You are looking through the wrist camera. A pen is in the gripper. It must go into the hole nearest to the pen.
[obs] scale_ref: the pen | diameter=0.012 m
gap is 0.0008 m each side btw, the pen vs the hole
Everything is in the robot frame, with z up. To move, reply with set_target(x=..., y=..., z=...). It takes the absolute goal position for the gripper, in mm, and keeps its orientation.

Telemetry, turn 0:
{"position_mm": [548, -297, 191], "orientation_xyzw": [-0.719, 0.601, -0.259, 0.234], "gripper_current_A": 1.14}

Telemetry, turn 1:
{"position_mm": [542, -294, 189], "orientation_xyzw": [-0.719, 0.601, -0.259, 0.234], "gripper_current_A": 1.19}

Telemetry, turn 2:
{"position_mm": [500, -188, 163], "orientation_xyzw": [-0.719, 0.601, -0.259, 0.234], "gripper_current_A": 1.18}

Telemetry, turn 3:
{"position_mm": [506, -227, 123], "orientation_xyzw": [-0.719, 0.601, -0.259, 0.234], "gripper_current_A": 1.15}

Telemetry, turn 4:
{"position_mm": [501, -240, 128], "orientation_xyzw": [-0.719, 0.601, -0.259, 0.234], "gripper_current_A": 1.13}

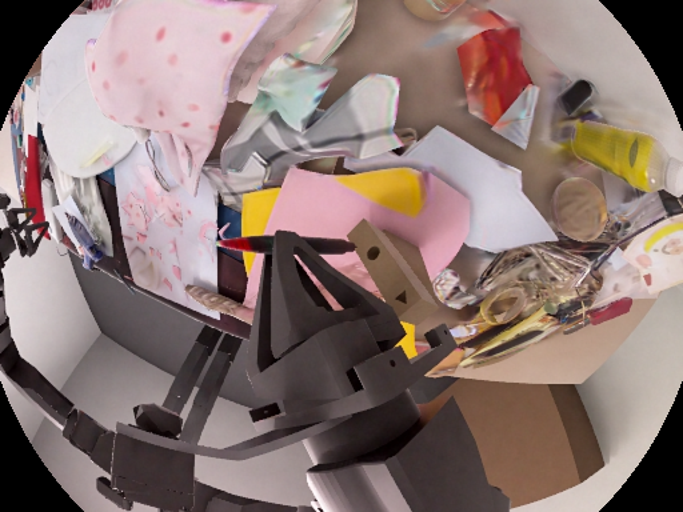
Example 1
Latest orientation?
[-0.719, 0.601, -0.259, 0.234]
